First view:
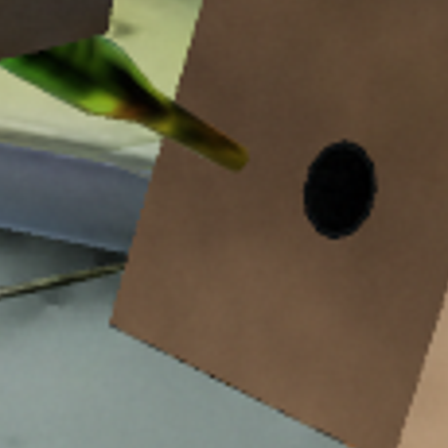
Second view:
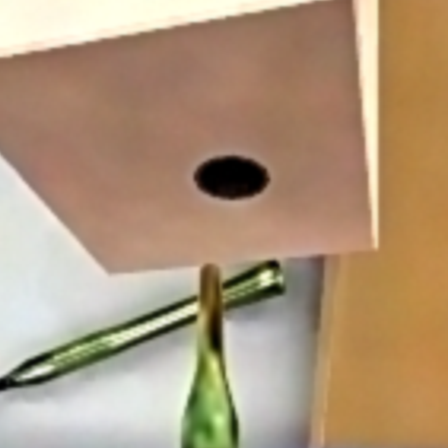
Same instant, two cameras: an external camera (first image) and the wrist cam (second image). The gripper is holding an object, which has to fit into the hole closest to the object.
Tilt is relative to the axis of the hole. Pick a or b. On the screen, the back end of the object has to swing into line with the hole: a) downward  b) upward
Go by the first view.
a
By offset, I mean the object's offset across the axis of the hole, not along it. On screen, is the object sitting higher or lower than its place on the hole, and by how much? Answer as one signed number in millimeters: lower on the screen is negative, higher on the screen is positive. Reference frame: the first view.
+1 mm
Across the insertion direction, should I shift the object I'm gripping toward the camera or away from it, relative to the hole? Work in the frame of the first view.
I should shift it toward the camera.
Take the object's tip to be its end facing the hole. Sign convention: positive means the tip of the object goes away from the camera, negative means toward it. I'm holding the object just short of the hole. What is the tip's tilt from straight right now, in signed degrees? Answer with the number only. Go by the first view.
7
